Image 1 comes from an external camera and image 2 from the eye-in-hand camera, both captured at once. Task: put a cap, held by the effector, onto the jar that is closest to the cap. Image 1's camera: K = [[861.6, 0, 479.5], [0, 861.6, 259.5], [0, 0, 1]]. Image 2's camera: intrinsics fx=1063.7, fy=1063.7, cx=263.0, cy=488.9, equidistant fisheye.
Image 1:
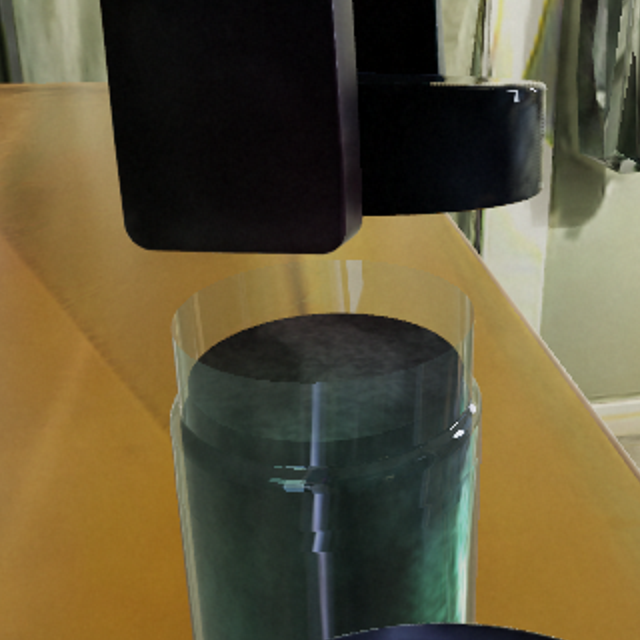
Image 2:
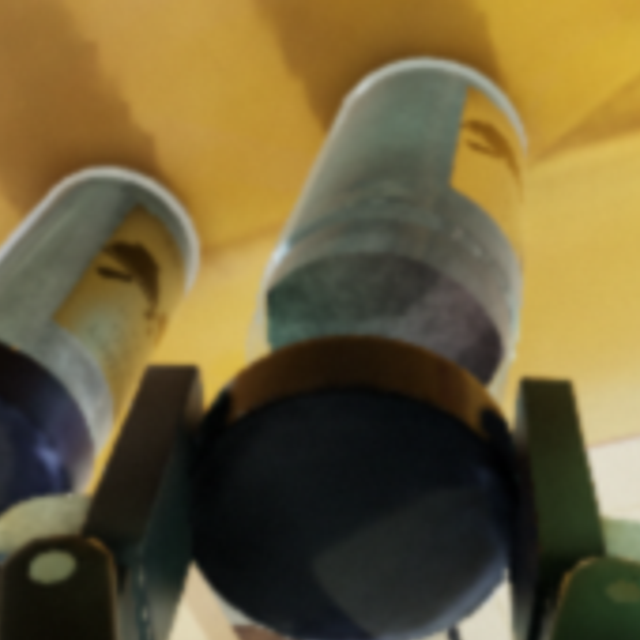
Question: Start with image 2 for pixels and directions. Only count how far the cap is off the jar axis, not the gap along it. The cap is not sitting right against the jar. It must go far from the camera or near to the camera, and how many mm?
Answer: Near to the camera, by 5 mm.
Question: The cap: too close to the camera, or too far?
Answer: Too far
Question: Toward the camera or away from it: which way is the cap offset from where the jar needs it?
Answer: Away
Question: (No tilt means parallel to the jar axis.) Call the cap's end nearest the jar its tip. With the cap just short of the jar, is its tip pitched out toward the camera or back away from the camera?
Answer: Back away from the camera
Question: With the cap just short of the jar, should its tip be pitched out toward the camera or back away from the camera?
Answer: Out toward the camera
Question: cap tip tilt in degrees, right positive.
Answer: -7
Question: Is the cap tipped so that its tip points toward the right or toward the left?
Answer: Its tip points toward the left.
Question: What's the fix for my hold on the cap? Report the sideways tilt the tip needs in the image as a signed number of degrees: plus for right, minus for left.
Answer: 7°
